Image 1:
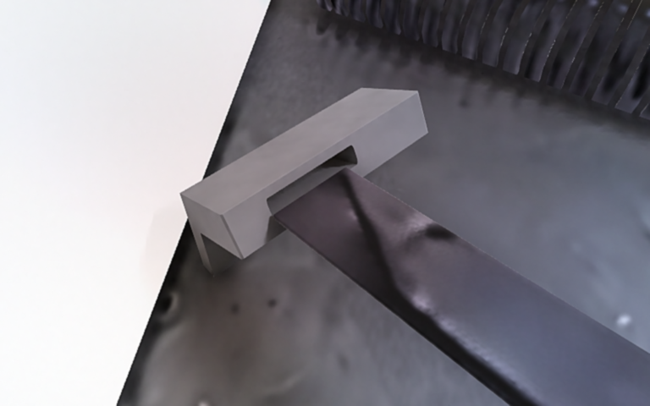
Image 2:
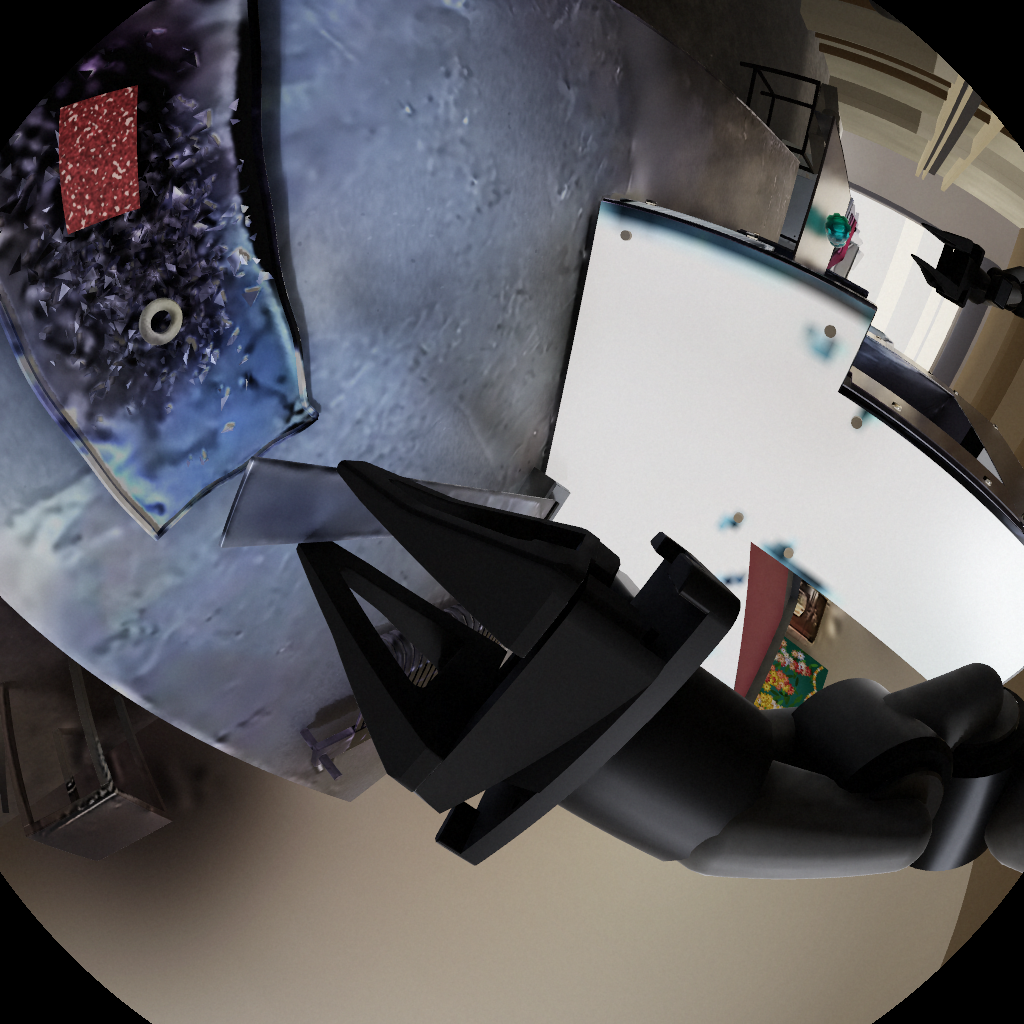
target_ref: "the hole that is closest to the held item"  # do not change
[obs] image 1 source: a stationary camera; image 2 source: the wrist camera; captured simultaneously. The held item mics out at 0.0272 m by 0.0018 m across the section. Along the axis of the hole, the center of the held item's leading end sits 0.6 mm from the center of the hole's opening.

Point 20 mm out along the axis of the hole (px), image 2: (547, 520)
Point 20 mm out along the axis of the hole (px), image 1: (360, 194)
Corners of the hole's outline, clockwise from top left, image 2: (553, 499), (559, 503), (540, 533), (533, 529)
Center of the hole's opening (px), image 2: (546, 516)
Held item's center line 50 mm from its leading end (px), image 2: (529, 512)
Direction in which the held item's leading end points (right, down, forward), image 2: [0.33, 0.01, 0.94]
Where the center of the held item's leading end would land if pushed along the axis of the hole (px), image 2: (546, 512)
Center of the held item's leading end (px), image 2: (546, 512)
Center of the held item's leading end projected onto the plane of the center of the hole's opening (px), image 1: (309, 191)
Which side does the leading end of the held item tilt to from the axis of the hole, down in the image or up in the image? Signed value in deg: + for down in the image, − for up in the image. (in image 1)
-12.8
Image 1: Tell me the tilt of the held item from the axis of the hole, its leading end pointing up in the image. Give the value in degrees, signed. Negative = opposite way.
12.8
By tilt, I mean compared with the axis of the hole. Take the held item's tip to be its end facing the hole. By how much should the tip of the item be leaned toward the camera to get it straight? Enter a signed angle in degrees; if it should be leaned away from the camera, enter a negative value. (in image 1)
-14.4°
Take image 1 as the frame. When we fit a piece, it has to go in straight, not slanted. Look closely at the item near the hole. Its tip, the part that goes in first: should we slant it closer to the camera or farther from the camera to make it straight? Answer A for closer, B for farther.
B
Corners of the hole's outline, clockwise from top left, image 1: (265, 199), (352, 144), (358, 163), (273, 219)
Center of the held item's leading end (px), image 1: (310, 191)
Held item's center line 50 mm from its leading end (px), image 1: (457, 293)
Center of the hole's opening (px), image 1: (314, 180)
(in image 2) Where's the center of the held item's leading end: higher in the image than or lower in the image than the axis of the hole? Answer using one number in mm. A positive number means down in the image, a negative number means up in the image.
-3.3
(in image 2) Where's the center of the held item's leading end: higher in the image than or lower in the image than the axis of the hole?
Higher
